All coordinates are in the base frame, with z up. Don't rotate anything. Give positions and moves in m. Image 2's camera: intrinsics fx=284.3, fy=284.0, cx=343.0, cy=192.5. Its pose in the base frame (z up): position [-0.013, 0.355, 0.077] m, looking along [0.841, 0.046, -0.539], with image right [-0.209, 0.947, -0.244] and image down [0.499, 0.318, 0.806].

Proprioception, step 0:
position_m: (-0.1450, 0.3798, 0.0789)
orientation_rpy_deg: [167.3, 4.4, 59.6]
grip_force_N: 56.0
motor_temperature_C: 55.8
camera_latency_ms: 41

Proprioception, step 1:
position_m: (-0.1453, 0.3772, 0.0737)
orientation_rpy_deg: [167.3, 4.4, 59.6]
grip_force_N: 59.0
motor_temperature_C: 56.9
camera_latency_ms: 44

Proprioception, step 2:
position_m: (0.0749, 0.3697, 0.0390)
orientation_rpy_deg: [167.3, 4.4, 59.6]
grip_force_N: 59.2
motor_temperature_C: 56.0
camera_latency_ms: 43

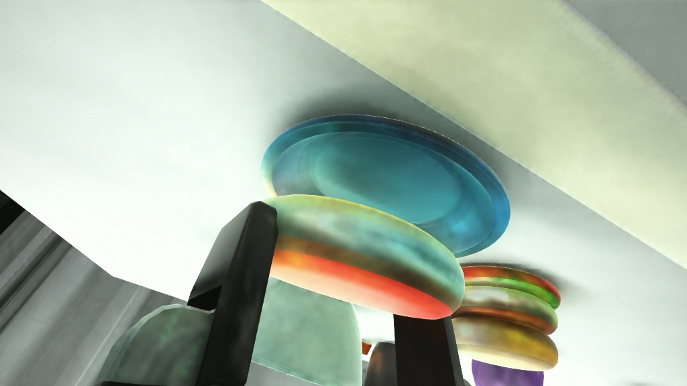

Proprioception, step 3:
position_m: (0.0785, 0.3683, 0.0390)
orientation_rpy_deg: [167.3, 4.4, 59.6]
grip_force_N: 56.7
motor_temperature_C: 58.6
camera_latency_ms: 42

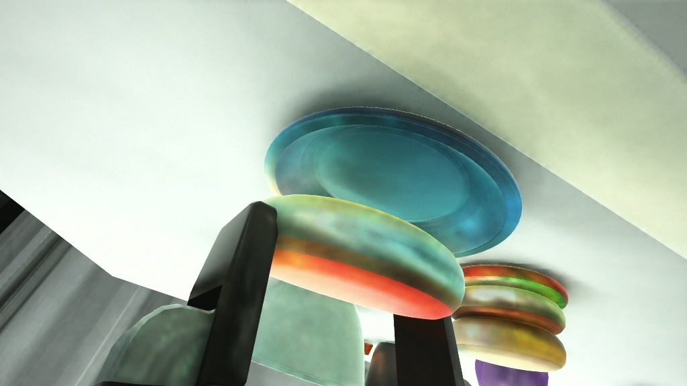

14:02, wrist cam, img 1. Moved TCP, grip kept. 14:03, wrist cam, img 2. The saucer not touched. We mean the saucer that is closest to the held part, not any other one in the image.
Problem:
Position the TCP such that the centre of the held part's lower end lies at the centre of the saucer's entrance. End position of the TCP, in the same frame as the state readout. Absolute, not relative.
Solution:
(0.0848, 0.3771, 0.0201)
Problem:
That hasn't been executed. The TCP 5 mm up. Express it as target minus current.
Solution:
(0.0000, 0.0000, 0.0050)
